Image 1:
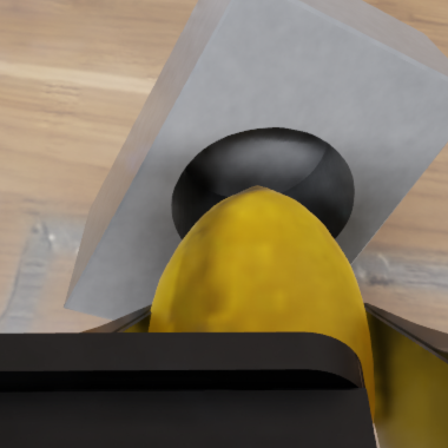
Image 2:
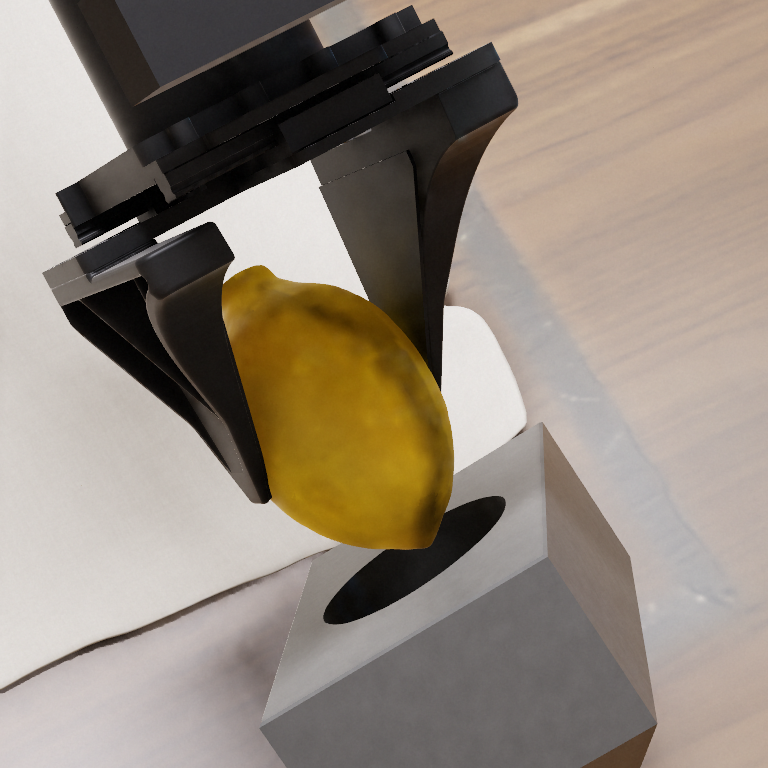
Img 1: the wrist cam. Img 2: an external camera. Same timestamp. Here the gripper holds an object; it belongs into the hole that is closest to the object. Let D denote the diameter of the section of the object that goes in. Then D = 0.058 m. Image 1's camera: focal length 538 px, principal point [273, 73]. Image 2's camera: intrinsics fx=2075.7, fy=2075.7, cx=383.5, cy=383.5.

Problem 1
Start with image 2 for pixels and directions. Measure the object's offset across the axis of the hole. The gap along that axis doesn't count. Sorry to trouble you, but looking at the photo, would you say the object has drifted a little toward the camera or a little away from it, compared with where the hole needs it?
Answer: toward
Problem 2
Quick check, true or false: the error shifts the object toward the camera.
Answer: True
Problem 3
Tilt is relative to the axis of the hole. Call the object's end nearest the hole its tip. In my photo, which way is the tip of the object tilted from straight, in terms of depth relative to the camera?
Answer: Toward the camera
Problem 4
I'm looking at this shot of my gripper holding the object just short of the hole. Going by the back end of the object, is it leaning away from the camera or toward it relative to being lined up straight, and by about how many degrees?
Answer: Away from the camera, 24°
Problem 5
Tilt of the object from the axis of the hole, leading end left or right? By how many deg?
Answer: 1° right
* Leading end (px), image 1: [257, 186]
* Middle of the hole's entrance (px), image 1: [265, 205]
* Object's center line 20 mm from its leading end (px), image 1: [257, 247]
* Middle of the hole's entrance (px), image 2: [413, 559]
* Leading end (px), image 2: [429, 546]
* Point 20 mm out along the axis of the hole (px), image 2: [374, 501]
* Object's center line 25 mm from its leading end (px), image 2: [378, 474]
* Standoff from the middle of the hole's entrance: 2.7 mm
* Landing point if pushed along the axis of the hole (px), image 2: [434, 554]
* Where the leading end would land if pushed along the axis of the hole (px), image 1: [256, 181]
